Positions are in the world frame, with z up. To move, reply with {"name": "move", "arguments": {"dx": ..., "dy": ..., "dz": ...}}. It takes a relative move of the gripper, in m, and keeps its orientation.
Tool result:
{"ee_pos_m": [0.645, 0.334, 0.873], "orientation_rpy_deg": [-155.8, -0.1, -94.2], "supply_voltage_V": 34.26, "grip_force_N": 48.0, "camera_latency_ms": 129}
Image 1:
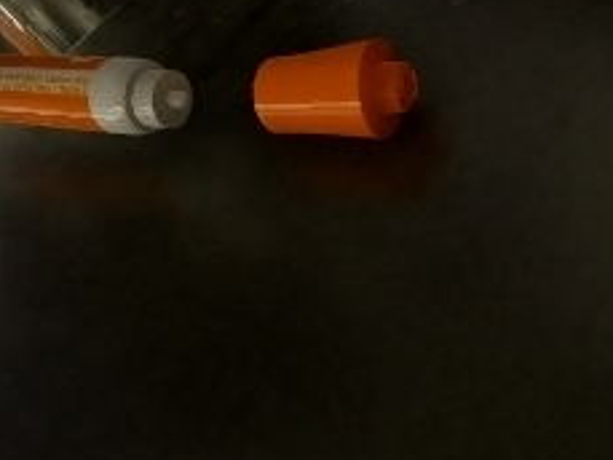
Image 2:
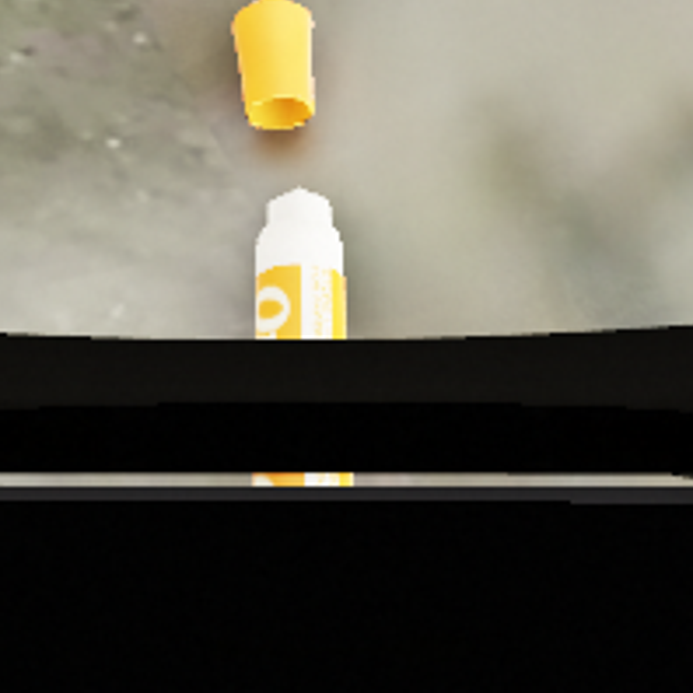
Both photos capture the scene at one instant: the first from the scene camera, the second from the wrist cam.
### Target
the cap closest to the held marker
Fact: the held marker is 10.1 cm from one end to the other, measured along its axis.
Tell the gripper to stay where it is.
{"name": "move", "arguments": {"dx": 0.000, "dy": 0.000, "dz": 0.000}}

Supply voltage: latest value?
34.26 V
